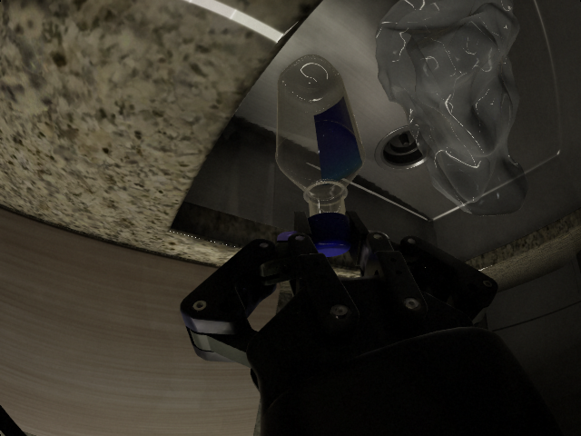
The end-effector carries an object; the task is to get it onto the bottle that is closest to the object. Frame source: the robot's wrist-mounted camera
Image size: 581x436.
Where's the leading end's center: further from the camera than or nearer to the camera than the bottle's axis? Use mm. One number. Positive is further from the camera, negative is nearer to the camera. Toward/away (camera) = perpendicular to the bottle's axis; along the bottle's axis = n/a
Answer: -5.4

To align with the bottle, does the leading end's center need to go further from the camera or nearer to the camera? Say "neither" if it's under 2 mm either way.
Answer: Further

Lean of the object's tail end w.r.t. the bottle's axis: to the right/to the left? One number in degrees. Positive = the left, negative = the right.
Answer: 0
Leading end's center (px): [326, 222]
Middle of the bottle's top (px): [328, 220]
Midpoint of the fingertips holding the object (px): [323, 224]
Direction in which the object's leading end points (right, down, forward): [-0.03, -0.89, 0.45]
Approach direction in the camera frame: [-0.02, -0.89, 0.46]
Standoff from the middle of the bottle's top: 4.3 mm
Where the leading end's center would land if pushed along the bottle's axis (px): [325, 216]
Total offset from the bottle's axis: 5.6 mm
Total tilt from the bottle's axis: 1°
